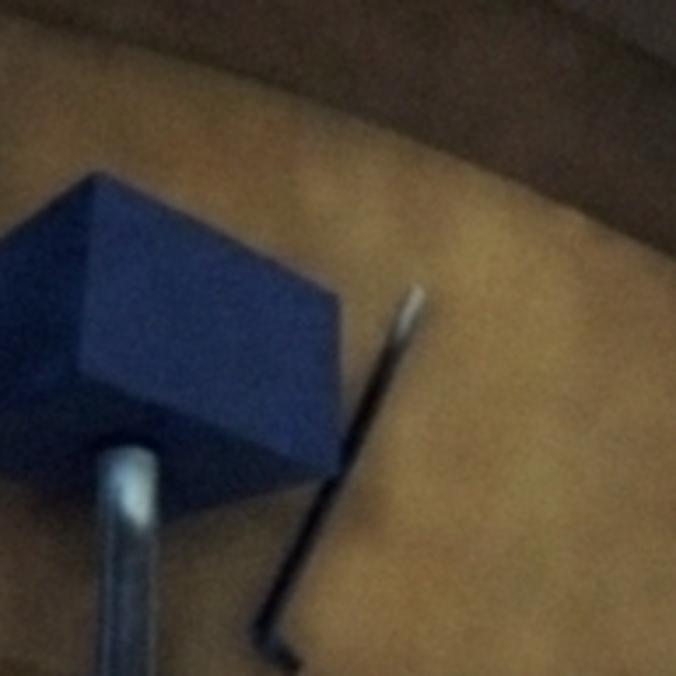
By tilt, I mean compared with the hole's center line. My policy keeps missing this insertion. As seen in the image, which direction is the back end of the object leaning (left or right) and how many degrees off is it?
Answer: Right, 4 degrees
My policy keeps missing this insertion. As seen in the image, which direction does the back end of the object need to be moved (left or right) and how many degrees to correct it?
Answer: Left, 4 degrees
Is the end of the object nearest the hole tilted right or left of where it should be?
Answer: left
